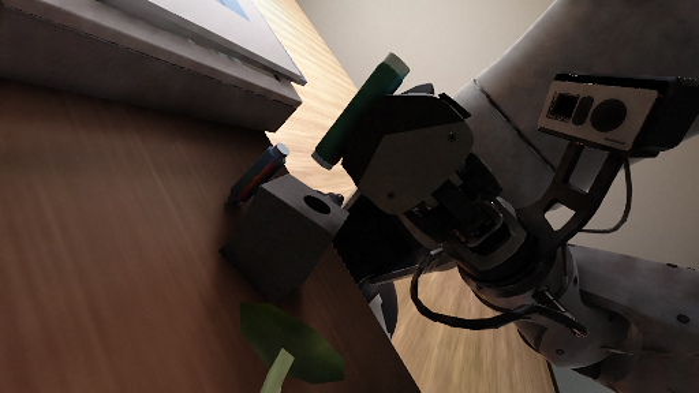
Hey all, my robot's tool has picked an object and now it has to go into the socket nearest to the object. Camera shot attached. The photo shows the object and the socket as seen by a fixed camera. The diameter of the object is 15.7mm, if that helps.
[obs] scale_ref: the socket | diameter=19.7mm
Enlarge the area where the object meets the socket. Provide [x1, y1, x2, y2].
[170, 10, 380, 220]
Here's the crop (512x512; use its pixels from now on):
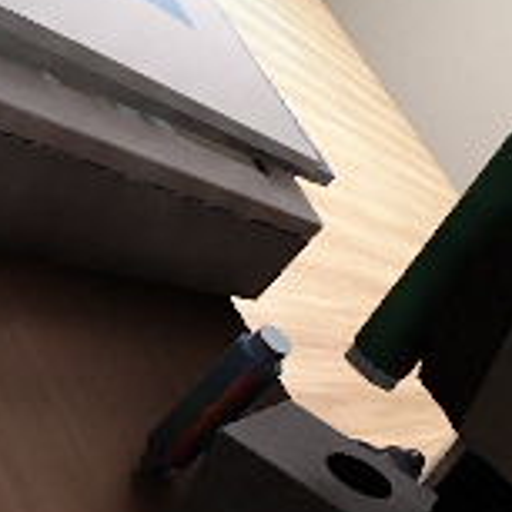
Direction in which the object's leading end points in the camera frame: [-0.63, 0.73, 0.26]
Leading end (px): (368, 372)

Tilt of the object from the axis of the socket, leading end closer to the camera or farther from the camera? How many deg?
Closer, 3 deg
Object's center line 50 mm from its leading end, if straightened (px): (481, 175)

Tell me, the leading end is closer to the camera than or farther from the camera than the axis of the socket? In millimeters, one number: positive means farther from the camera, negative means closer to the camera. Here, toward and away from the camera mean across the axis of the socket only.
-6.5
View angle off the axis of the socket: 66 deg
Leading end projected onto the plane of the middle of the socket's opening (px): (316, 462)

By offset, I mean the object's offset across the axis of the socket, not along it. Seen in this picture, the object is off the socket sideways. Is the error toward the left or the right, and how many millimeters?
Toward the left, 11.0 mm

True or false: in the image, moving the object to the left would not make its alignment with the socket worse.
False
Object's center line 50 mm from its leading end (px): (507, 195)

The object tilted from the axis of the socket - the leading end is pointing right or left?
Left
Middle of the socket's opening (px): (359, 475)
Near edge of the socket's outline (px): (352, 489)
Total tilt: 8 deg
